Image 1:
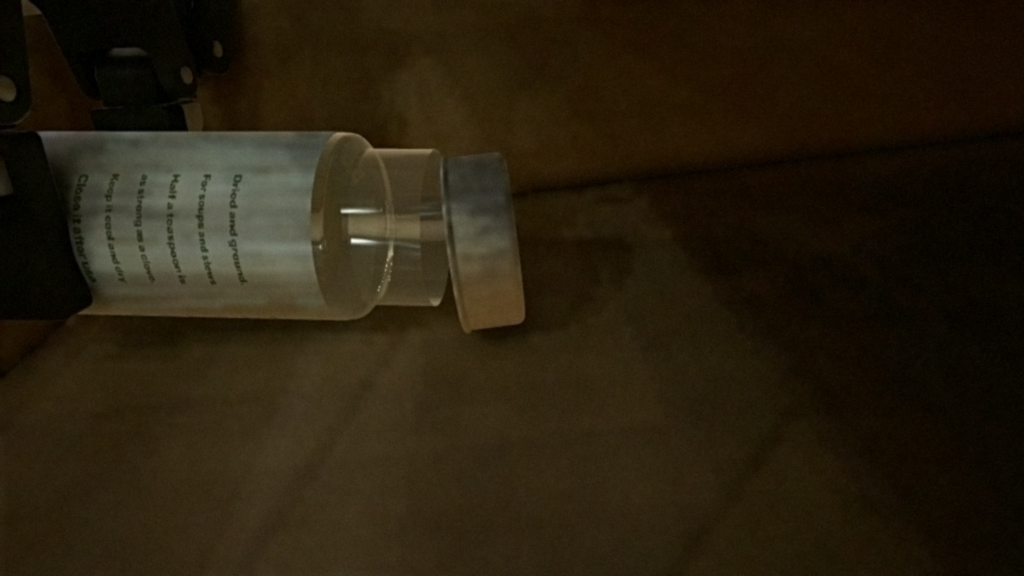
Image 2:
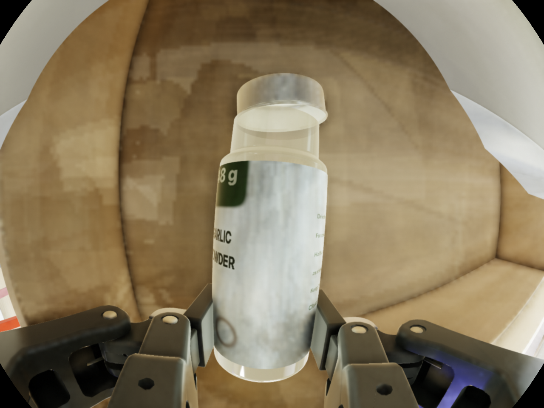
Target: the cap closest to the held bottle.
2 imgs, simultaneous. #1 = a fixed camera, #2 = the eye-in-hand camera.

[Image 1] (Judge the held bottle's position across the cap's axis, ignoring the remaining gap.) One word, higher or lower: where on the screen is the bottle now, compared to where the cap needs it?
higher
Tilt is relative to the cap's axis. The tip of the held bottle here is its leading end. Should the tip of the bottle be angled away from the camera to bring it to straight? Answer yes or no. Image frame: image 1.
yes
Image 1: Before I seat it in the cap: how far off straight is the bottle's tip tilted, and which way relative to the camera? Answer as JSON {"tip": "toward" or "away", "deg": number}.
{"tip": "toward", "deg": 5}
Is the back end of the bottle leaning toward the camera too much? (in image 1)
No
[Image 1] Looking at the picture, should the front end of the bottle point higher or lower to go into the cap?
higher
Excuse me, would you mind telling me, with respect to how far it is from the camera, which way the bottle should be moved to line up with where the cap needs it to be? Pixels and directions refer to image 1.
Nearer the camera
